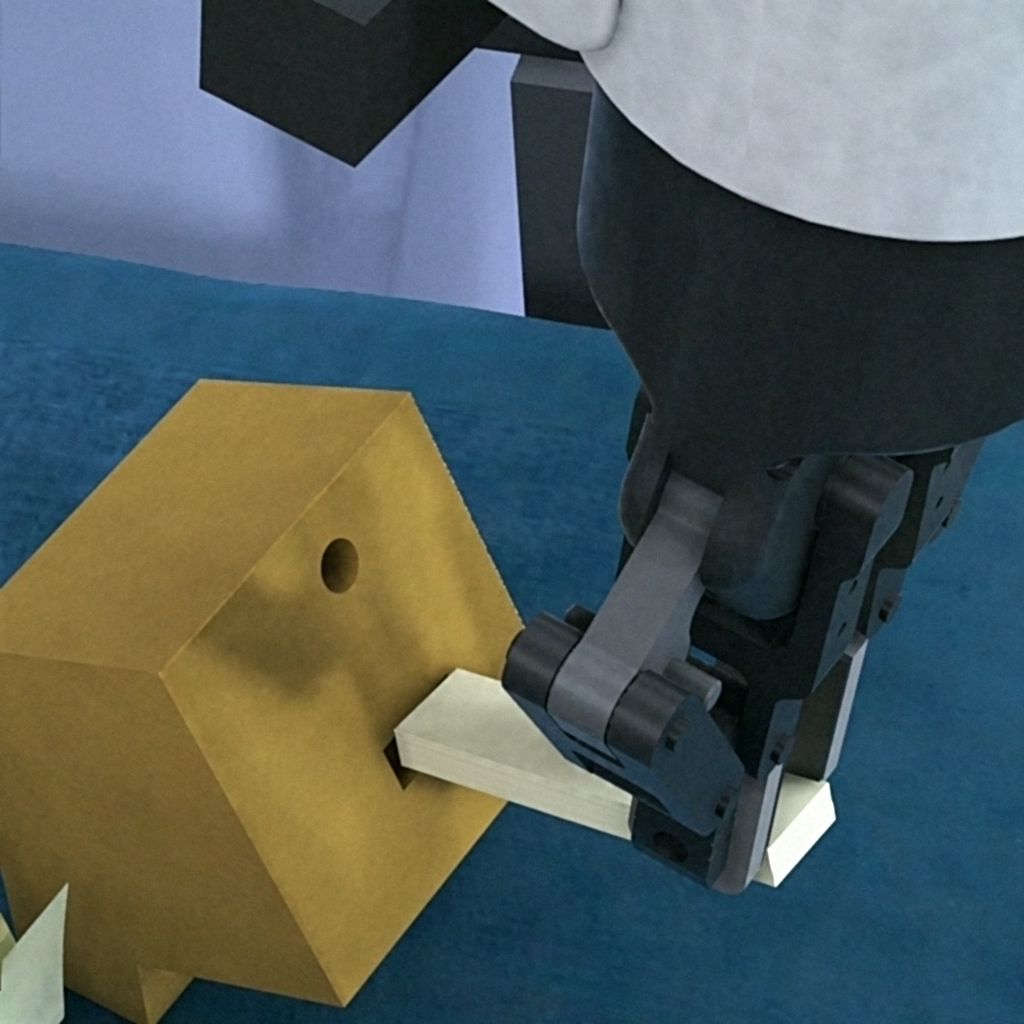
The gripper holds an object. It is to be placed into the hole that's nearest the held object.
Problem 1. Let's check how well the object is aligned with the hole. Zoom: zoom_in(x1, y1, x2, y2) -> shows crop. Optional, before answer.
zoom_in(310, 570, 660, 920)
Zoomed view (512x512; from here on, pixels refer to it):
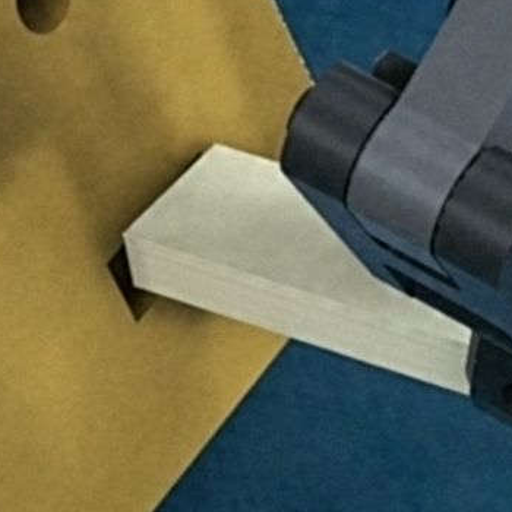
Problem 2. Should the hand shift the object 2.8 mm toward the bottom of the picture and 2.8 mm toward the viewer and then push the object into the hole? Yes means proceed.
No. That move goes the wrong way. Swing the object's back end 8.2° toward the top of the picture and 7.7° toward the viewer, pivoting on its leading end. Turn it 7.0° anticlockwise, as seen from its back end. Move the object 2.8 mm toward the bottom of the picture and 2.8 mm away from the viewer. Then guide it straight in.
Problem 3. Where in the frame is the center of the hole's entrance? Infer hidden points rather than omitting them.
(168, 236)
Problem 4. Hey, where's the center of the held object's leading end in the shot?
(175, 214)
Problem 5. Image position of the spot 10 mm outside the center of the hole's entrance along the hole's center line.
(232, 245)
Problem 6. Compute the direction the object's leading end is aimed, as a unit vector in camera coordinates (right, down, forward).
[-0.81, -0.22, 0.54]
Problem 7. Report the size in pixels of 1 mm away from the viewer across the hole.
5.5
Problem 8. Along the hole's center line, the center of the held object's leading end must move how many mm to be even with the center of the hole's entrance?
3.0 mm
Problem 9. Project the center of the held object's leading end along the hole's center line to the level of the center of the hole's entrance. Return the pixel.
(156, 211)
